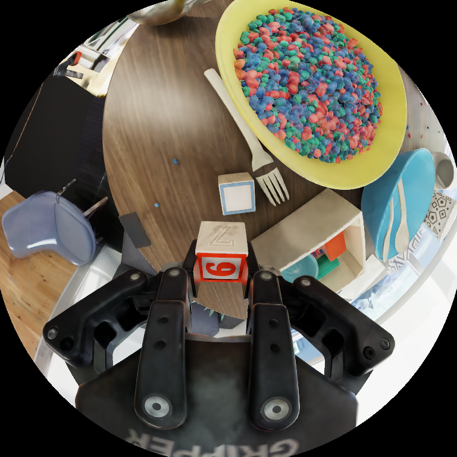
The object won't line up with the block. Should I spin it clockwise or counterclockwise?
Spin it 8.8° counterclockwise.

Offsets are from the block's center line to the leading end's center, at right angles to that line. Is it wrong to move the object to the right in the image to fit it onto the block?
No

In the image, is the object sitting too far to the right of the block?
No

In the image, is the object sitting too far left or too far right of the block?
Left

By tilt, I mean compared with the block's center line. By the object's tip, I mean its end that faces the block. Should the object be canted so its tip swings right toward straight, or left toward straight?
Left

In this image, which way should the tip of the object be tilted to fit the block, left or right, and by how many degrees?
Left, 4.9 degrees

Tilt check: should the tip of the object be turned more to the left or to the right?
left

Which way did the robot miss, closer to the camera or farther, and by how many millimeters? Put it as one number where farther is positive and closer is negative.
+15 mm

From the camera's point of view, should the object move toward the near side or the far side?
Toward the near side.

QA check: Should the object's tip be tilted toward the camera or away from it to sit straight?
The tip should be tilted 4.8° away from the camera.
